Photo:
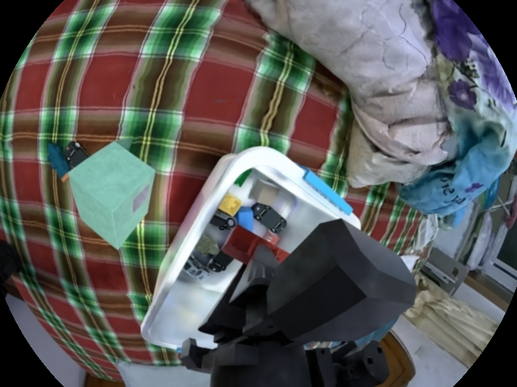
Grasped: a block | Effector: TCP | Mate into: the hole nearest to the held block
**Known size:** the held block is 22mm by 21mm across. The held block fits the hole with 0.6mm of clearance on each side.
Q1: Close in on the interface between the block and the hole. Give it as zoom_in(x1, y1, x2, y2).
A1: zoom_in(100, 110, 270, 280)
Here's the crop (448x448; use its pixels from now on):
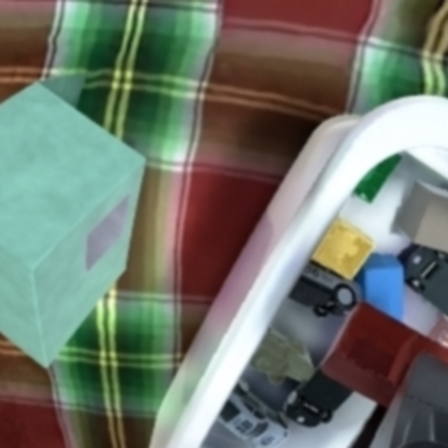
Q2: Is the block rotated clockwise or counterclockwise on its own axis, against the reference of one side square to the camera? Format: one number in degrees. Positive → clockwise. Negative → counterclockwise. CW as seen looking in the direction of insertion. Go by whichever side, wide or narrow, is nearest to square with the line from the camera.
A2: 27
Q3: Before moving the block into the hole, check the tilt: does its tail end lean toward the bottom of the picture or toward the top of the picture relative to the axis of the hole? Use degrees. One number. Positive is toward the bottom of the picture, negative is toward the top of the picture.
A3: 1
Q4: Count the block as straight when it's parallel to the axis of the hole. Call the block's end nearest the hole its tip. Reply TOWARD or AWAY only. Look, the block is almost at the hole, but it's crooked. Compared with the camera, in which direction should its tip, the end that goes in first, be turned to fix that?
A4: TOWARD
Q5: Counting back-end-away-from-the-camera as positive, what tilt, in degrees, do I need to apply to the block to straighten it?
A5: 5 degrees
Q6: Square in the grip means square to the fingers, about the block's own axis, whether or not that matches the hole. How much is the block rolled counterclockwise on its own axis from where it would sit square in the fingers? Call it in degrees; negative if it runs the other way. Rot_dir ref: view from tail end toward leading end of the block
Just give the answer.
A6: 23
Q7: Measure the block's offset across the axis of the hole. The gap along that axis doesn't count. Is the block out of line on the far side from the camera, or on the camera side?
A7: On the camera side, 3.4 mm.
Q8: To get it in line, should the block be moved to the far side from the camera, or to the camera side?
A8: To the far side from the camera, 3.4 mm.
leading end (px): (337, 335)
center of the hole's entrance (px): (106, 234)
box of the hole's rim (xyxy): [85, 193, 129, 274]
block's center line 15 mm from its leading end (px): (376, 357)
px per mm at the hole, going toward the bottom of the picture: 2.9
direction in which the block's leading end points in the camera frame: [-0.84, -0.53, -0.10]
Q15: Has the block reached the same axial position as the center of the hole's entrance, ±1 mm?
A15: no
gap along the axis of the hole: 85.2 mm
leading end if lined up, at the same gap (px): (318, 366)
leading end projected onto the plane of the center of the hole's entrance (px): (123, 201)
